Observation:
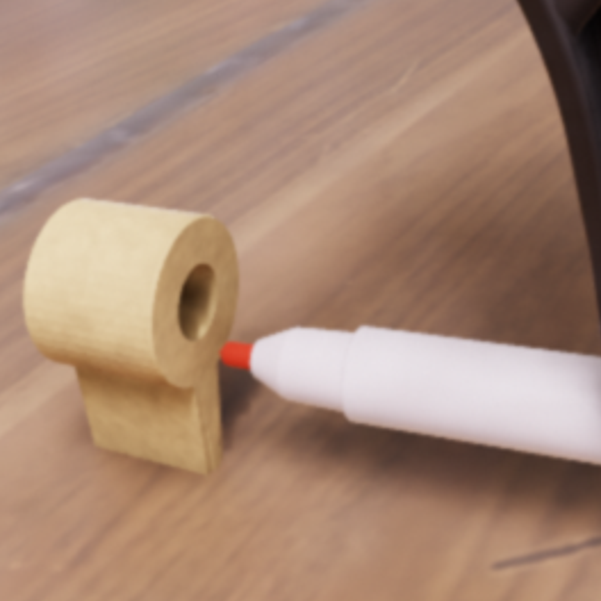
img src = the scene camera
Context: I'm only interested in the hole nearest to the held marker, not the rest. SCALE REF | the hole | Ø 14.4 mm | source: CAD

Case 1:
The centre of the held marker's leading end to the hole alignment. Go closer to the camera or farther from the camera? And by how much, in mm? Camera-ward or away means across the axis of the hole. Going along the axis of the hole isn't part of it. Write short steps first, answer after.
Leading end at (218, 351), hole at (198, 302)
Gap along the axis ≈ 3.3 mm
Pushed straight in, it lands at (202, 348)
Its miss has a component of 13.0 px farther from the camera
Scale that way ≈ 2.57 px/mm
Offset = 13.0 / 2.57 = 5.1 mm
Final answer: closer, 5.1 mm
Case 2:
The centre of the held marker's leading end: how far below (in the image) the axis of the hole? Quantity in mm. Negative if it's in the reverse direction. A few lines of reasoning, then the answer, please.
Leading end at (218, 351), hole at (198, 302)
Gap along the axis ≈ 3.3 mm
Pushed straight in, it lands at (202, 348)
Its miss has a component of 44.9 px down in the image
Scale that way ≈ 5.48 px/mm
Offset = 44.9 / 5.48 = 8.2 mm
Final answer: 8.2
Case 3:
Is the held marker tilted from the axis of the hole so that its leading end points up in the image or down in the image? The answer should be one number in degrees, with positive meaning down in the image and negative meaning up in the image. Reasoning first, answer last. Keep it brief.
Leading end at (218, 351)
50 mm back along its center line: (490, 394)
If it were straight, that would be at (487, 405)
The difference has a component of 11.4 px up in the image
At about 6.19 px/mm, that's 11.4 / 6.19 = 1.8 mm
Its tail end leans asin(1.8 / 50) = 2° that way, so its leading end points down in the image
Final answer: 2
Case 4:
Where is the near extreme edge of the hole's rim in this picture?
(179, 298)
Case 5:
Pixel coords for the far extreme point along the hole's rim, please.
(216, 306)
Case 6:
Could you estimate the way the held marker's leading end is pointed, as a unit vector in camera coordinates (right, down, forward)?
[-0.89, -0.08, 0.44]
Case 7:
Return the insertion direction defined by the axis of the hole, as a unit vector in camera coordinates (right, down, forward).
[-0.88, -0.12, 0.46]
